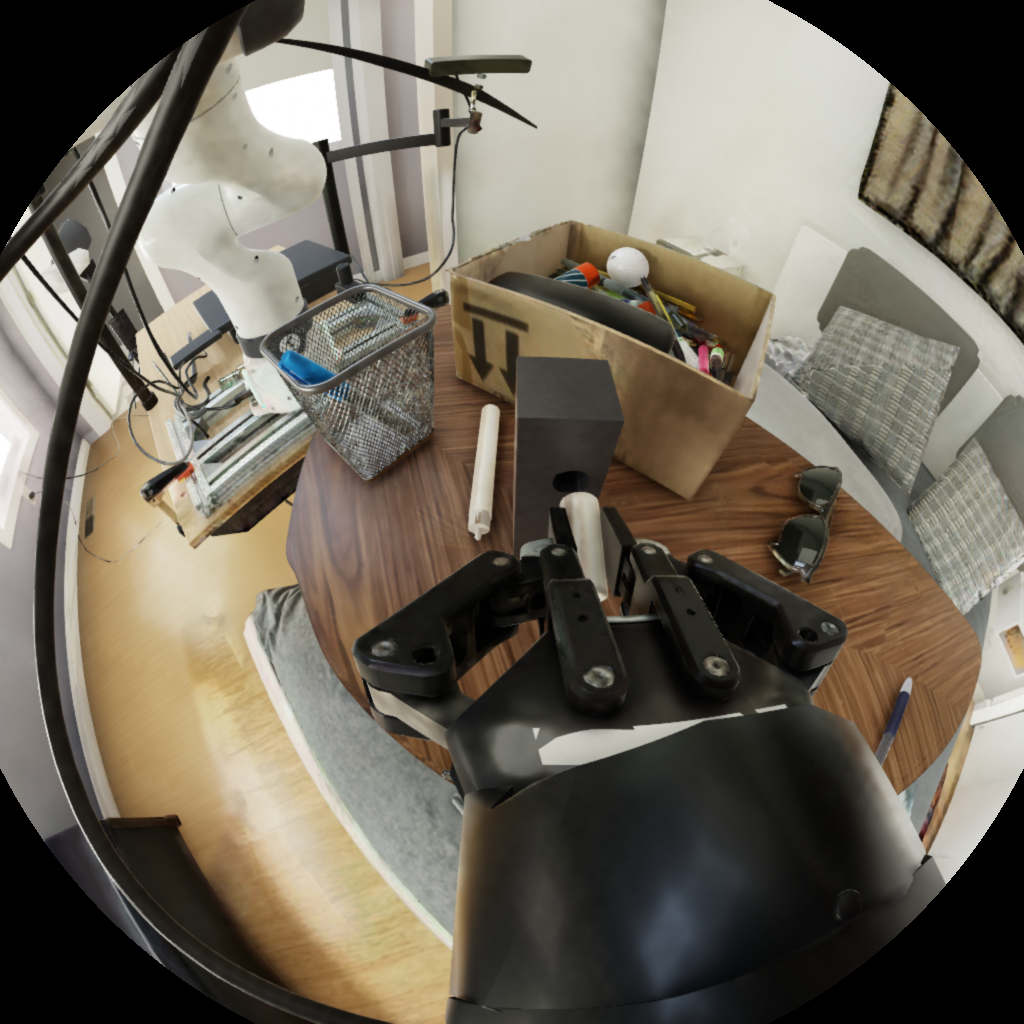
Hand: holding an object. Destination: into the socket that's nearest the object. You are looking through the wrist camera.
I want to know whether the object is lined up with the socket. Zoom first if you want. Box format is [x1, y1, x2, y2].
[480, 420, 680, 620]
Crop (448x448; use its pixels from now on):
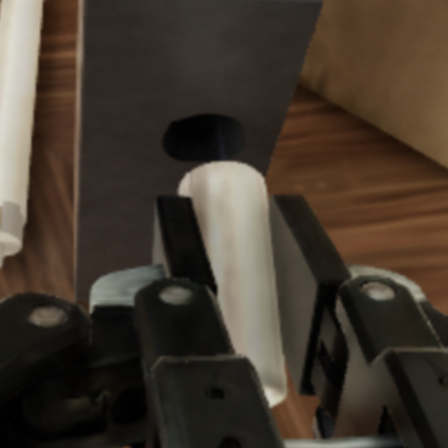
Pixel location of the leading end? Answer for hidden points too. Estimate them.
[219, 181]
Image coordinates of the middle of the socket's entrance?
[203, 139]
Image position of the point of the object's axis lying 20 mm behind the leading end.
[228, 271]
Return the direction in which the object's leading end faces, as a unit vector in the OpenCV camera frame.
[0.00, -0.86, 0.51]
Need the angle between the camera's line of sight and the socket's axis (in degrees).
54
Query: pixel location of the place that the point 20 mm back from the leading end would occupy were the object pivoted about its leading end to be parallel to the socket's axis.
[229, 270]
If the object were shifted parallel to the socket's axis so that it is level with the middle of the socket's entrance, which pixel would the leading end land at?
[213, 126]
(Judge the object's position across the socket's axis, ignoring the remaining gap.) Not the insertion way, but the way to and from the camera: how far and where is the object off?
4 mm too close to the camera
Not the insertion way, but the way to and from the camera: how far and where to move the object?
4 mm farther from the camera
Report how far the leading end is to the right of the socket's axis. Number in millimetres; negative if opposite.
2
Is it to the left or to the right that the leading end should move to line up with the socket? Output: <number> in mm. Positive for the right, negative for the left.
-2
